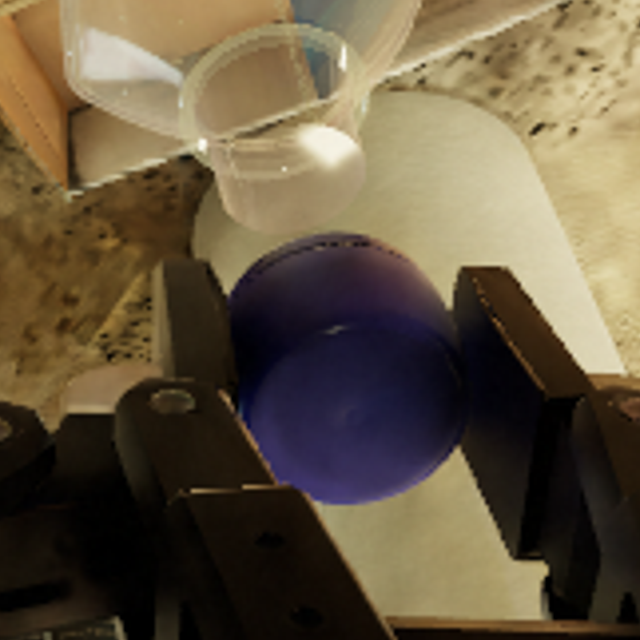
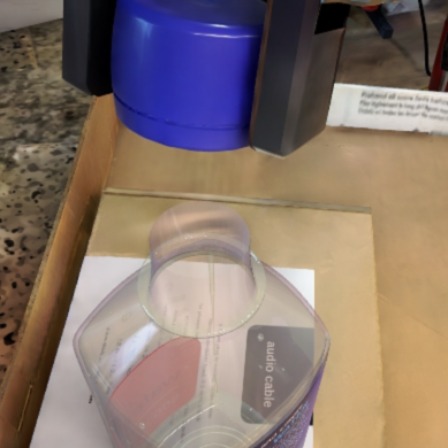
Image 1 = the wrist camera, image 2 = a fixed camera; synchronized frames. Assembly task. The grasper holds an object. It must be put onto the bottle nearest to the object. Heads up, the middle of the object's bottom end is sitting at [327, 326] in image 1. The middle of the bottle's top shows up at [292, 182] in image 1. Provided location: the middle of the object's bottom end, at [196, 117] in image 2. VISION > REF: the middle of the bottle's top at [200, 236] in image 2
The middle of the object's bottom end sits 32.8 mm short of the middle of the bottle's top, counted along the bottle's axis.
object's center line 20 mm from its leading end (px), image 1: [352, 410]
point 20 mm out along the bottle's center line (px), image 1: [316, 274]
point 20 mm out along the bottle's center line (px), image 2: [196, 176]
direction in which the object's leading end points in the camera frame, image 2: [-0.19, 0.82, 0.55]
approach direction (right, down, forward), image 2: [-0.14, 0.60, 0.78]
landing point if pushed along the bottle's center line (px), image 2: [202, 225]
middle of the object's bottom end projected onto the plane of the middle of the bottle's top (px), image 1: [286, 167]
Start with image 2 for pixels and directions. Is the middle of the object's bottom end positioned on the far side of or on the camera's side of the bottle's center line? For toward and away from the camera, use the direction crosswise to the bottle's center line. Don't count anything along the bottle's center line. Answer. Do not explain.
far side
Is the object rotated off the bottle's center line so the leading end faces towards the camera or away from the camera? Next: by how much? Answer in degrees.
towards, 17°
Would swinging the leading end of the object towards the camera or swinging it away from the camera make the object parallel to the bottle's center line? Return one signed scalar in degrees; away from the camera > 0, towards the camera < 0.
17
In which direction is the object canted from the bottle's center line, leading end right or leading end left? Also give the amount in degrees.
left, 6°
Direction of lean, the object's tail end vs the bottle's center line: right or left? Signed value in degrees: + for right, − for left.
6
